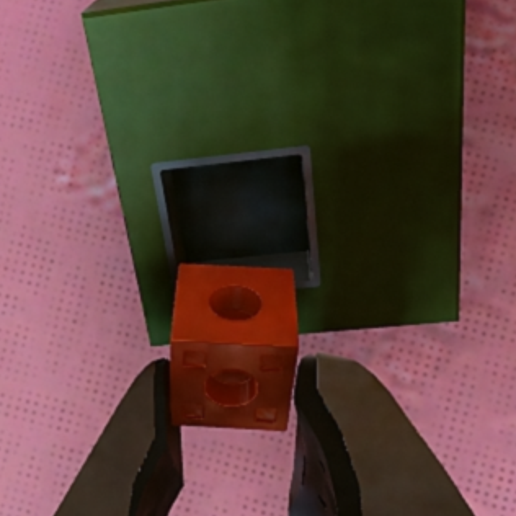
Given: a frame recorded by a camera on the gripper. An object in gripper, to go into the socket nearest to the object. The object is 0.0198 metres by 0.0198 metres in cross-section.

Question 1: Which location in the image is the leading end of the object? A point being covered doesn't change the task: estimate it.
(233, 308)

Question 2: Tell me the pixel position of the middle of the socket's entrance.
(238, 227)

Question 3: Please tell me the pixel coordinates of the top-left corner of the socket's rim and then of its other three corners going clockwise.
(159, 170), (302, 154), (312, 280), (181, 292)

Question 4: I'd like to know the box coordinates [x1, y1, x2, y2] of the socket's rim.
[159, 154, 312, 292]

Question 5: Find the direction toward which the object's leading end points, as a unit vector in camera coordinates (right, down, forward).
[0.05, -0.62, 0.78]

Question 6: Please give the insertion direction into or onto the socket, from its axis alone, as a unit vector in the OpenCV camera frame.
[0.07, -0.48, 0.87]

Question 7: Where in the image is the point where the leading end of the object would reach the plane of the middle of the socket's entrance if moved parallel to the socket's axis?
(233, 298)

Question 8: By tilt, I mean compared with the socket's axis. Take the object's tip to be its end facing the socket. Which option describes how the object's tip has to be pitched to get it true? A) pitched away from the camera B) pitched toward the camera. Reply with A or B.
A

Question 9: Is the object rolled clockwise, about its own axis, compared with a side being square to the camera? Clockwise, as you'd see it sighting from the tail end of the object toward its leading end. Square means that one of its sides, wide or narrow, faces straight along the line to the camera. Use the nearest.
yes

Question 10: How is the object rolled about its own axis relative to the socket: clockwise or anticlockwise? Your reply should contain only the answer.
clockwise

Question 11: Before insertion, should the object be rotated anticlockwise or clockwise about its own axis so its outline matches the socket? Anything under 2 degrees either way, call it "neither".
anticlockwise

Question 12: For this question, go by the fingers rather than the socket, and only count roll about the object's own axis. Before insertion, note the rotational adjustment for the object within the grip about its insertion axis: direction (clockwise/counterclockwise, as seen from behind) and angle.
Counterclockwise, 7°

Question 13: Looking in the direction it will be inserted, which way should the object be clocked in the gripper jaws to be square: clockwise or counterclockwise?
Counterclockwise

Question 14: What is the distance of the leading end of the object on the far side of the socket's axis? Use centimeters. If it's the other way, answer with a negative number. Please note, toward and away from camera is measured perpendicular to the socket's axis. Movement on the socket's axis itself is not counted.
1.5

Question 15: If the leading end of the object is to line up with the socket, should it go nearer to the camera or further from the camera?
nearer
